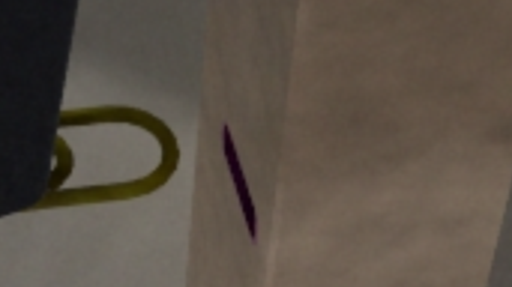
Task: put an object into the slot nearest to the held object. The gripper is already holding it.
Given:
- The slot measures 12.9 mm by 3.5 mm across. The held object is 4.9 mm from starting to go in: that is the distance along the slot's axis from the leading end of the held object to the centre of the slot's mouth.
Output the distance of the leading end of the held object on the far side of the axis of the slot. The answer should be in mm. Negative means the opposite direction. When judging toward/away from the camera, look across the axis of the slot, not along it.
1.5

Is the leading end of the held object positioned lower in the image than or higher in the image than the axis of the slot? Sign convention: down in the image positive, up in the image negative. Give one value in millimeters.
-3.6

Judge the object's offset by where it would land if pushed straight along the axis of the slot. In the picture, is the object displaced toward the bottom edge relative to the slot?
No

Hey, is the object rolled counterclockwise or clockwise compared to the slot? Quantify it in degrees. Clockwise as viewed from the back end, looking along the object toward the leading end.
Clockwise, 3.9 degrees

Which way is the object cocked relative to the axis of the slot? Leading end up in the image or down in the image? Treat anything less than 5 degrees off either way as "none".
none

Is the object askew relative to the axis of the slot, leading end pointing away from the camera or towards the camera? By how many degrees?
Away, 1.1 degrees
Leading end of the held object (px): [178, 145]
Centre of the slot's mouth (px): [239, 180]
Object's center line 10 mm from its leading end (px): [66, 157]
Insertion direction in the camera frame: [0.97, -0.08, 0.24]
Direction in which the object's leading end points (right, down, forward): [0.96, -0.09, 0.26]
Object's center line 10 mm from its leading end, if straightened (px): [65, 156]
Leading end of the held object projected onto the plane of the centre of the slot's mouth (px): [231, 140]
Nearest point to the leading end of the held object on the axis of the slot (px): [184, 185]
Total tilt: 1.2 degrees
